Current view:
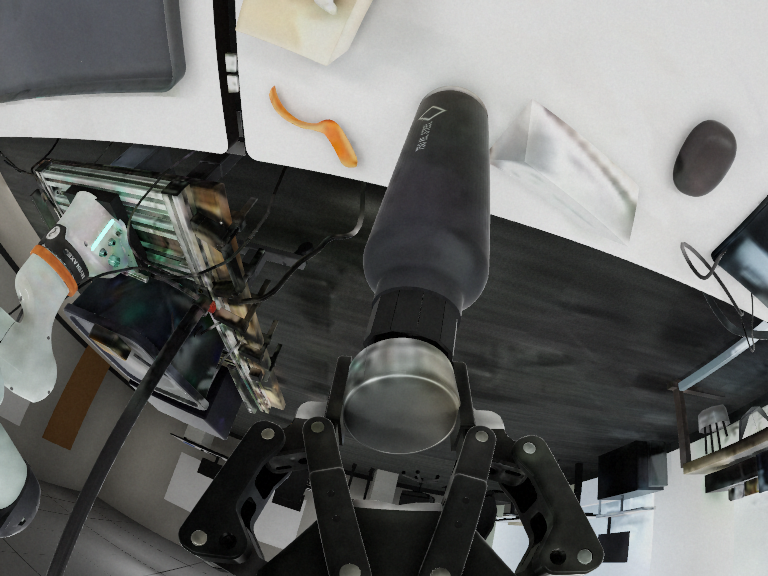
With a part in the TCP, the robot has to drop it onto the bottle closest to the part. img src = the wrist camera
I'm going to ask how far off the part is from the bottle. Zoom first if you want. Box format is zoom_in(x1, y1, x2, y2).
zoom_in(300, 270, 470, 440)
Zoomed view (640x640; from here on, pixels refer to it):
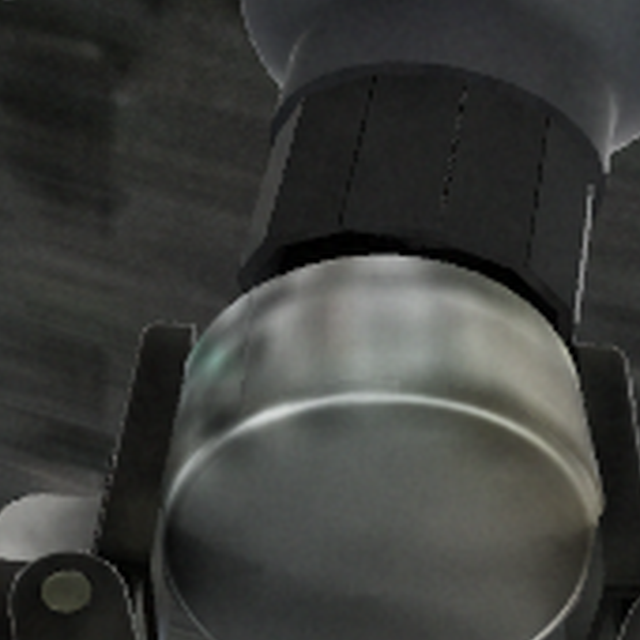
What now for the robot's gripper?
Tilt the part's tail end 9 deg to the left and 28 deg away from the viewer, pivoting on its leading end. Shift the part 2 mm toward the viewer. Then guide it straight on.
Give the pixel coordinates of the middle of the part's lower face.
(378,424)
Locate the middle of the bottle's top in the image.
(405,318)
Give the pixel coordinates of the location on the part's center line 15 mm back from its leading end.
(380,506)
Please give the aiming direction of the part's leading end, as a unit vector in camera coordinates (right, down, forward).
[0.02, -0.41, 0.91]
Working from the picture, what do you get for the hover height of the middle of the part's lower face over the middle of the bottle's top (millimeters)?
14
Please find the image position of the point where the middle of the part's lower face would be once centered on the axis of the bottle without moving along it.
(383,417)
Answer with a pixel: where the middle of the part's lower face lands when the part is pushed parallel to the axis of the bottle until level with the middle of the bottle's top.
(400,325)
